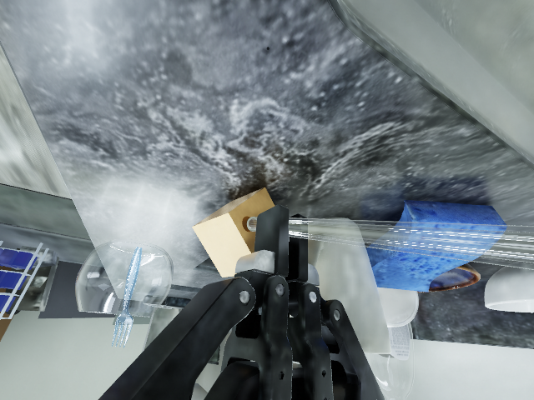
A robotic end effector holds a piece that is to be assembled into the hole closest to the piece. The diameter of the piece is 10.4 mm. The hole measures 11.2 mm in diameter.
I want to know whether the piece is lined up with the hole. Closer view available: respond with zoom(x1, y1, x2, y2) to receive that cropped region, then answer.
zoom(200, 180, 300, 280)
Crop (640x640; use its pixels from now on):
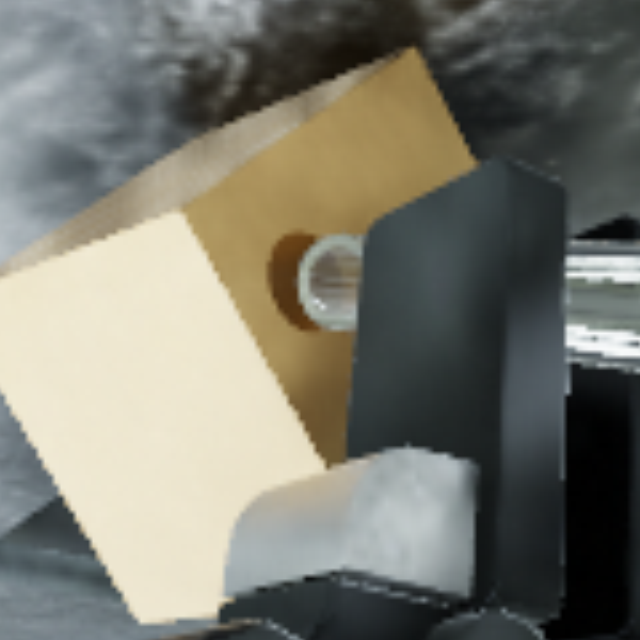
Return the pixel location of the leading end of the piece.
(337, 281)
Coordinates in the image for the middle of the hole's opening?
(306, 281)
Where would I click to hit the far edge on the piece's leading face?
(376, 271)
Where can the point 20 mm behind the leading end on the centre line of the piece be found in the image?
(442, 290)
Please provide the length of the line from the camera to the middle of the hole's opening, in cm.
16.5 cm
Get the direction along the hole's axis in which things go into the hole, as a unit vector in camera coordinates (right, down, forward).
[-0.73, 0.28, 0.62]
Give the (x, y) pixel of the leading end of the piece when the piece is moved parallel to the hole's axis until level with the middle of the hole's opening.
(324, 285)
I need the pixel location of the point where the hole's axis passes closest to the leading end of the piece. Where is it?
(319, 277)
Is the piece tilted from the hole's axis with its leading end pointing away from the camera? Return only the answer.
yes
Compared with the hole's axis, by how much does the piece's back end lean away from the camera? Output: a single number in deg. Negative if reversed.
-17
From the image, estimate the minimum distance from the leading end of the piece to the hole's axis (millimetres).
2.6
